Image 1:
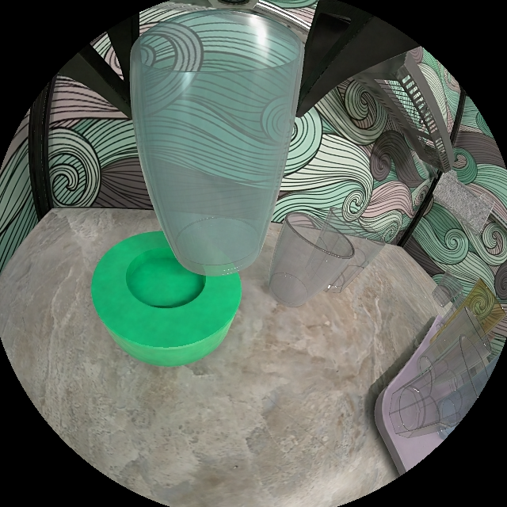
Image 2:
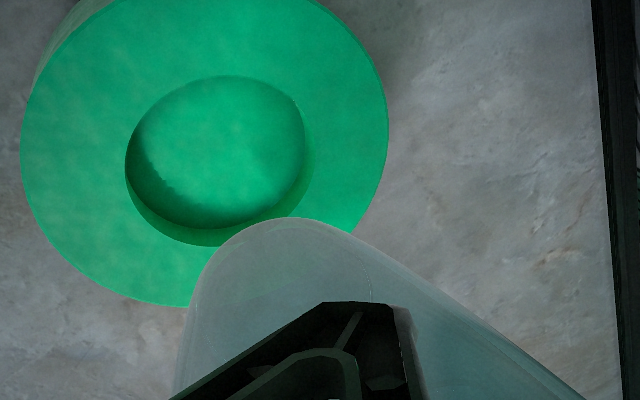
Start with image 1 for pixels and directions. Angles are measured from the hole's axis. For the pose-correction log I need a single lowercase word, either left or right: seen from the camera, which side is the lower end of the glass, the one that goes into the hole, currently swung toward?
right
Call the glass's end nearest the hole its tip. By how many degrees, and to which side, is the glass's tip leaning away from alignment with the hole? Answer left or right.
14.5 degrees, right
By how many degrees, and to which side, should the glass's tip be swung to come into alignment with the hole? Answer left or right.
14.5 degrees, left
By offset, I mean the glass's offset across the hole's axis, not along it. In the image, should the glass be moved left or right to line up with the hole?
Left
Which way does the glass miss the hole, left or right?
right
